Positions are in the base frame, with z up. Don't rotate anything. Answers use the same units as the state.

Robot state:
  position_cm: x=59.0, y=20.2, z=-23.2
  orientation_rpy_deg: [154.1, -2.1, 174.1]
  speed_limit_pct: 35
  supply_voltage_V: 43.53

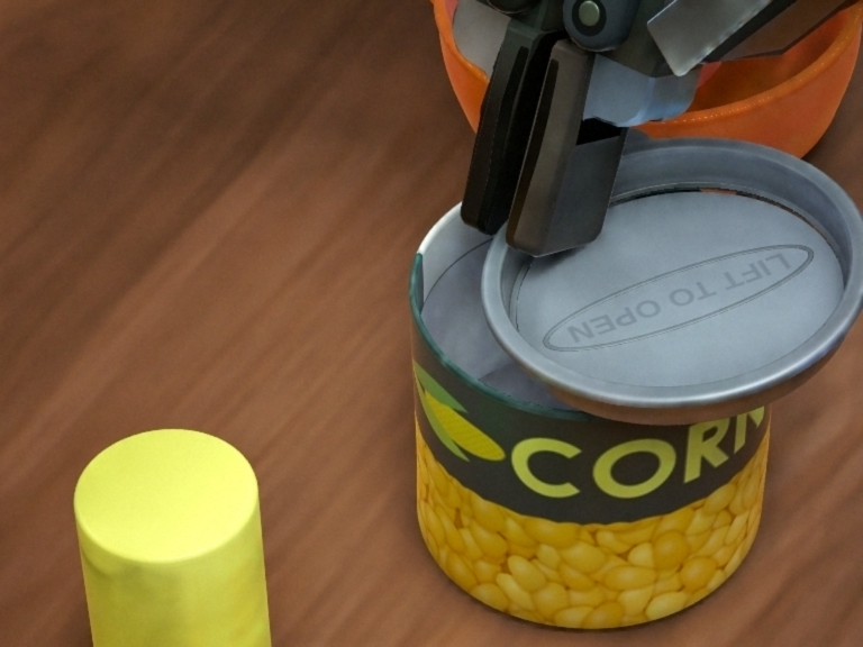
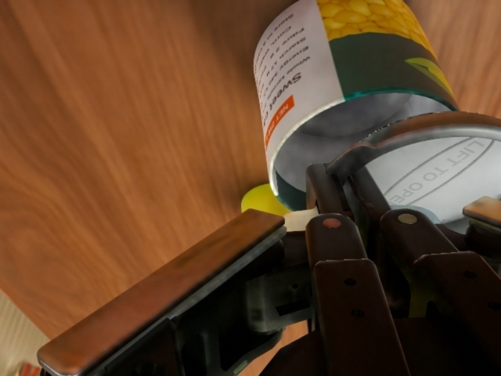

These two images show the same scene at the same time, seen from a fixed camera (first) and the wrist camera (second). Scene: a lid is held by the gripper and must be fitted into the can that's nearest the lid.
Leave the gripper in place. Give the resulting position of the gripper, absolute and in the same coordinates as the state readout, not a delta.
x=59.0, y=20.2, z=-23.2
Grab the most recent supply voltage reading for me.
43.53 V
